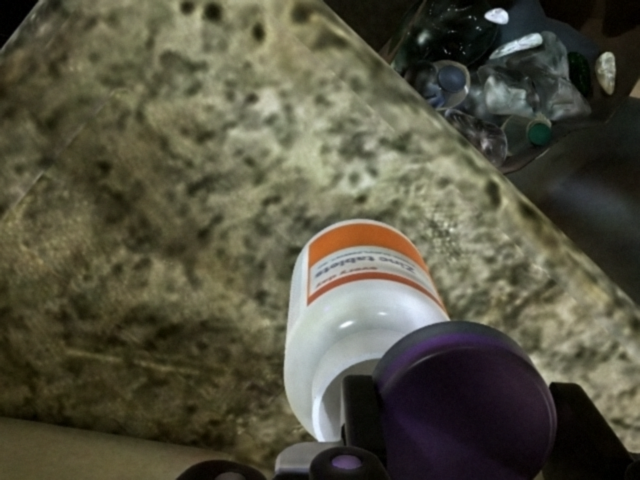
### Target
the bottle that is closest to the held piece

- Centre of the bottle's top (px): [381, 415]
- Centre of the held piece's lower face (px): [452, 401]
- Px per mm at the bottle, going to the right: 4.1
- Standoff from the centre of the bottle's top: 13.7 mm
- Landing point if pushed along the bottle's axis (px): [442, 374]

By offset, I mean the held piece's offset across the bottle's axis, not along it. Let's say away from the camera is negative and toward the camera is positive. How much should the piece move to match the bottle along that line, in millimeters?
-6.8 mm

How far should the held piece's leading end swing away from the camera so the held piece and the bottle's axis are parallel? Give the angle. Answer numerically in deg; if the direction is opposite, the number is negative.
-1
